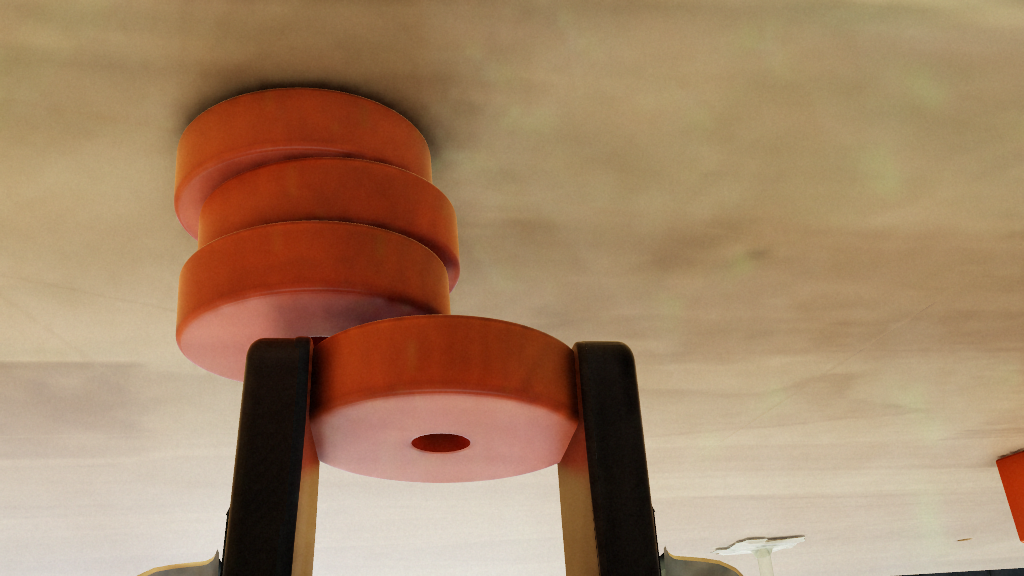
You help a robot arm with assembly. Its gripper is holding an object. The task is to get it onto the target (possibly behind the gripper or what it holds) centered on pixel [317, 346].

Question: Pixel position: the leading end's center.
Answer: [443, 370]
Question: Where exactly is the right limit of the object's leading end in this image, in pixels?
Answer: [581, 373]
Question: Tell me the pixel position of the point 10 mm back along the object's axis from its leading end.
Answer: [443, 443]
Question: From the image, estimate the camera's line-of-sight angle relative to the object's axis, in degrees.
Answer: 67.4°
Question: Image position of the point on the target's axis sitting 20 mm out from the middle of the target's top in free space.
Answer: [318, 491]
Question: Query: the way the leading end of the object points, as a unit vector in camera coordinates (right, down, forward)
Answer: [-0.02, -0.89, 0.46]
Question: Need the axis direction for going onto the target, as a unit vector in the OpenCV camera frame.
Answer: [-0.09, -0.91, 0.41]
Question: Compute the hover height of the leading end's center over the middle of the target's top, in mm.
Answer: 6 mm
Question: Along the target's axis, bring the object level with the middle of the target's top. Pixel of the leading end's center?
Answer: [441, 328]
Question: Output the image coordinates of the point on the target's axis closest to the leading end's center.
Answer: [317, 387]
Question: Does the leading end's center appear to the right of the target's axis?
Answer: Yes
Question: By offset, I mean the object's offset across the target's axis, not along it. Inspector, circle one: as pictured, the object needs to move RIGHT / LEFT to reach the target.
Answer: Left
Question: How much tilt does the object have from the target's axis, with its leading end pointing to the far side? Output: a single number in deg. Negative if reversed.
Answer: 2.4
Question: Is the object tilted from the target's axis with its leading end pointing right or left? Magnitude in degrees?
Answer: Right, 4.0°
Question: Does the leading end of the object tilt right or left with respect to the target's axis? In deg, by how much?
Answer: Right, 4.0°
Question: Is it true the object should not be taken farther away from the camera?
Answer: No
